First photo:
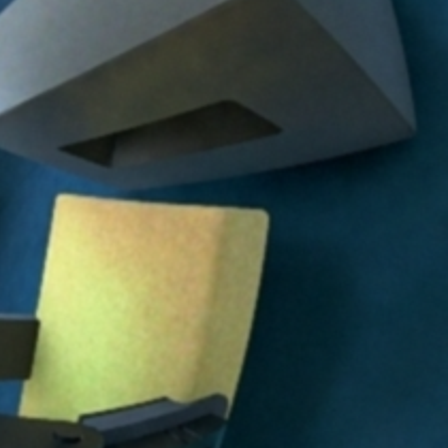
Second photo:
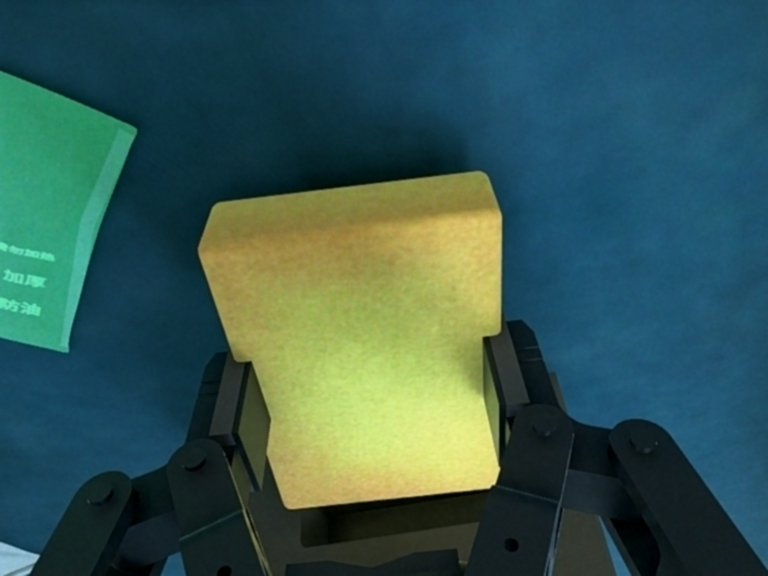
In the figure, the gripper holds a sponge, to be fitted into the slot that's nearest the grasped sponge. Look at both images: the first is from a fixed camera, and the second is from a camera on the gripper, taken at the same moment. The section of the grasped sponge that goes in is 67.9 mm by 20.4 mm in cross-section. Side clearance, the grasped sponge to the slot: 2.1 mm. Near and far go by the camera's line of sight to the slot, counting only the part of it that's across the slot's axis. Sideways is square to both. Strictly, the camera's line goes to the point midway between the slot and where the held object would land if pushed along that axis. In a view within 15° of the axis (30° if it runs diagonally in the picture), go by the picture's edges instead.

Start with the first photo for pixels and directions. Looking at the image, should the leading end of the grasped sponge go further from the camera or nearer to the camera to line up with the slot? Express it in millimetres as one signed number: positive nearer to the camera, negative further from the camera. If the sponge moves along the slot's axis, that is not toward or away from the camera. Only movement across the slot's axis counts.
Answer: 0.0

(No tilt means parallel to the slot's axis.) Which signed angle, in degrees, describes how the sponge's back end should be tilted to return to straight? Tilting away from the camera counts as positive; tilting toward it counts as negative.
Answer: -10.1°

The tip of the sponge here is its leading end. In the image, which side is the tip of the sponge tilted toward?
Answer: Left

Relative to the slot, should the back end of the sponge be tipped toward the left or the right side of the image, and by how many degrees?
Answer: Toward the left side, 1.6 degrees
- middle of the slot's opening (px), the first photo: (155, 143)
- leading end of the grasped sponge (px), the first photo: (147, 202)
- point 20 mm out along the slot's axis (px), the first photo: (145, 211)
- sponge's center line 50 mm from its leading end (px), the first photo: (119, 372)
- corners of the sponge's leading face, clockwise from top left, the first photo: (55, 192), (272, 209), (220, 206), (104, 199)
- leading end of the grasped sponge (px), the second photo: (390, 473)
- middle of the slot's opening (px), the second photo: (402, 497)
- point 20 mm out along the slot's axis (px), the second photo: (389, 469)
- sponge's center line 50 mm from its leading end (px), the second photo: (369, 363)
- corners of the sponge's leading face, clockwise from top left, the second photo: (290, 458), (489, 437), (500, 489), (285, 512)
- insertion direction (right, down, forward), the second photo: [0.23, 0.67, 0.71]
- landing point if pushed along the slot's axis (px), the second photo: (401, 497)
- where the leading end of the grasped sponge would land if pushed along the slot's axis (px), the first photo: (155, 143)

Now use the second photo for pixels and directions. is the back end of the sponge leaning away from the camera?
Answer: yes

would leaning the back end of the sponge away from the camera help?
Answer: no
